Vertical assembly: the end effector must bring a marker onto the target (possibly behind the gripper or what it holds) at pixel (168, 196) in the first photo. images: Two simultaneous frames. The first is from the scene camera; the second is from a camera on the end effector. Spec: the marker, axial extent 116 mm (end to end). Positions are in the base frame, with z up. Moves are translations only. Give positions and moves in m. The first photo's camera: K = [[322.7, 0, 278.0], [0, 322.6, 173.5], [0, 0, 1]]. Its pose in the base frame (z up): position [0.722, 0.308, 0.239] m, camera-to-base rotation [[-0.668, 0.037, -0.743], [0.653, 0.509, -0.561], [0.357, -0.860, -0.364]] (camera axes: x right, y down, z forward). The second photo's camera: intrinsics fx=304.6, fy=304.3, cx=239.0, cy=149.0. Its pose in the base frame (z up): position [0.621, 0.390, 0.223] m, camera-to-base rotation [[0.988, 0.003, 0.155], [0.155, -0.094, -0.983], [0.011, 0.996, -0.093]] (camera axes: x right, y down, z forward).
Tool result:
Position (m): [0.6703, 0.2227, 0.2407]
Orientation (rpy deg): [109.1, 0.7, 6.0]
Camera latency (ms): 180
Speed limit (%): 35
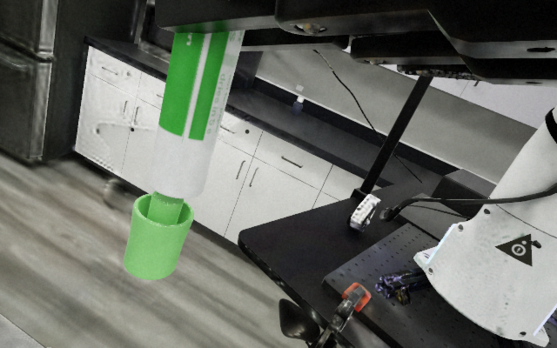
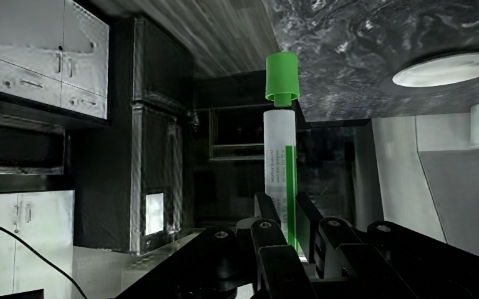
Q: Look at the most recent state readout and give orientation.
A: [109.1, 0.7, 6.0]

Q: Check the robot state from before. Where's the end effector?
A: [0.6703, 0.2227, 0.2407]
